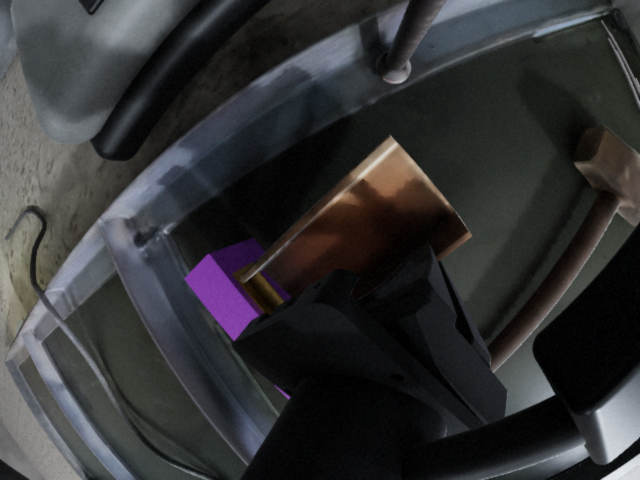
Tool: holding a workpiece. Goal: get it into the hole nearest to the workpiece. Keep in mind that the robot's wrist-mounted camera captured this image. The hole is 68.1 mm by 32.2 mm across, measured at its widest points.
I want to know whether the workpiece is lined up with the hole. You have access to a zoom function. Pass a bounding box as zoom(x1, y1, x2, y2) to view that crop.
zoom(180, 100, 530, 450)
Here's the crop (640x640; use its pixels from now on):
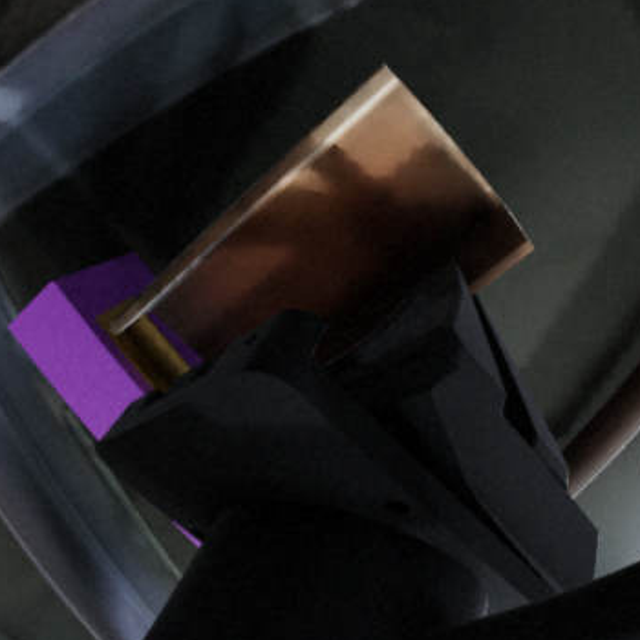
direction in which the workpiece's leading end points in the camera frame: [-0.68, 0.59, 0.43]
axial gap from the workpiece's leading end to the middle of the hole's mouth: 10.1 mm
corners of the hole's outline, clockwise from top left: (104, 325), (137, 305), (238, 425), (220, 461)

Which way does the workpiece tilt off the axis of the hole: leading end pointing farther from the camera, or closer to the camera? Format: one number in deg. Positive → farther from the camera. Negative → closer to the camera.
12

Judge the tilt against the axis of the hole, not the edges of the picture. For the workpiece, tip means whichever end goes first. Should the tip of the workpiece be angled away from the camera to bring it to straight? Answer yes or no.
no
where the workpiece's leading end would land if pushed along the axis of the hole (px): (170, 383)
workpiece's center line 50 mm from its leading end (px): (278, 297)
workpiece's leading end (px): (188, 369)
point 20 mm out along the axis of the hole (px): (211, 352)
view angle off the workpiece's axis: 52°

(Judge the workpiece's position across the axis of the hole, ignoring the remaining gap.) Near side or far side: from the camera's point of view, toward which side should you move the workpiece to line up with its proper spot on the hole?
Far side

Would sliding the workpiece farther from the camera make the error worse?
No
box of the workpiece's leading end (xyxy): [107, 291, 257, 451]
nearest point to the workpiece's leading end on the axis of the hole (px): (193, 366)
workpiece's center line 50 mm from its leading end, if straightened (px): (287, 292)
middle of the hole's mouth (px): (175, 380)

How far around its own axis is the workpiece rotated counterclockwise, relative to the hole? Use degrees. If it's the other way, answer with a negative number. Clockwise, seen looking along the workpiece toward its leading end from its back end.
8

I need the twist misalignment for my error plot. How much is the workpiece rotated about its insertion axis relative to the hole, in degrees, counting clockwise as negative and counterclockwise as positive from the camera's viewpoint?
8°
